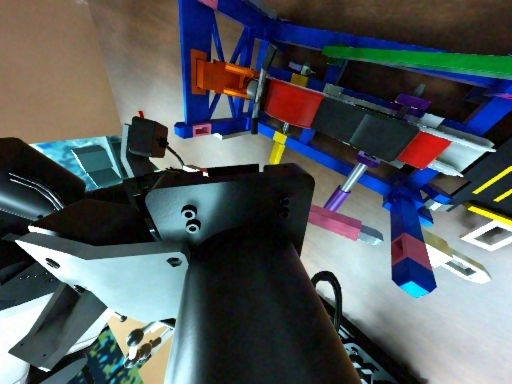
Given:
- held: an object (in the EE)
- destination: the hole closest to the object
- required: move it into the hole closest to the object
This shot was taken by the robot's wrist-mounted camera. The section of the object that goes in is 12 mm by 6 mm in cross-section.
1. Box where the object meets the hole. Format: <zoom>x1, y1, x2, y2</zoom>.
<zoom>290, 160, 420, 290</zoom>
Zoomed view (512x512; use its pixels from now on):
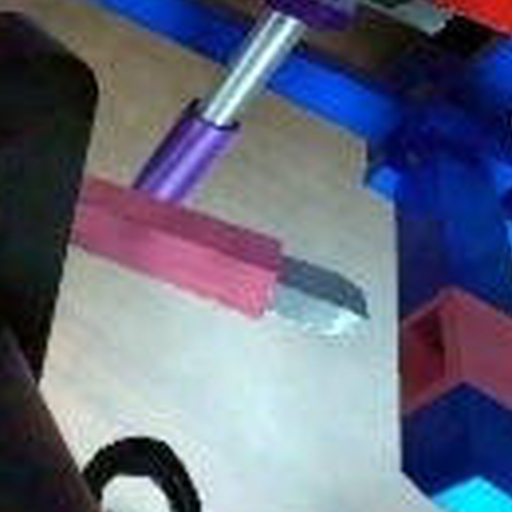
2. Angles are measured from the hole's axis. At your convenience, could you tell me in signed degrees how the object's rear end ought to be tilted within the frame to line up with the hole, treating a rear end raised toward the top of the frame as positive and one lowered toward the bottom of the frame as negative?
+14°
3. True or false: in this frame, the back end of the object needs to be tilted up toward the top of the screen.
True
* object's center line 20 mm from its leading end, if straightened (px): [244, 241]
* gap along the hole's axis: 8.3 mm
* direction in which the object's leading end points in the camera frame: [0.82, 0.30, -0.49]
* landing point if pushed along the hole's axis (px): [418, 347]
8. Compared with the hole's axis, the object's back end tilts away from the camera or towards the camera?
away
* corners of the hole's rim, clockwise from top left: [409, 329], [441, 307], [446, 374], [411, 396]
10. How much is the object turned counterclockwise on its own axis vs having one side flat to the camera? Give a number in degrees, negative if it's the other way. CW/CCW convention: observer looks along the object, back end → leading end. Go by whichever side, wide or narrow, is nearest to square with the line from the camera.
-26
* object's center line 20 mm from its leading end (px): [229, 264]
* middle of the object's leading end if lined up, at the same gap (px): [370, 316]
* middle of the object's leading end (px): [363, 314]
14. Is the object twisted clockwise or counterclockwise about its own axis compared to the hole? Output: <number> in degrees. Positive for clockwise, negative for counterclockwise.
-10
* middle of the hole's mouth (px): [426, 350]
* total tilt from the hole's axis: 15 degrees
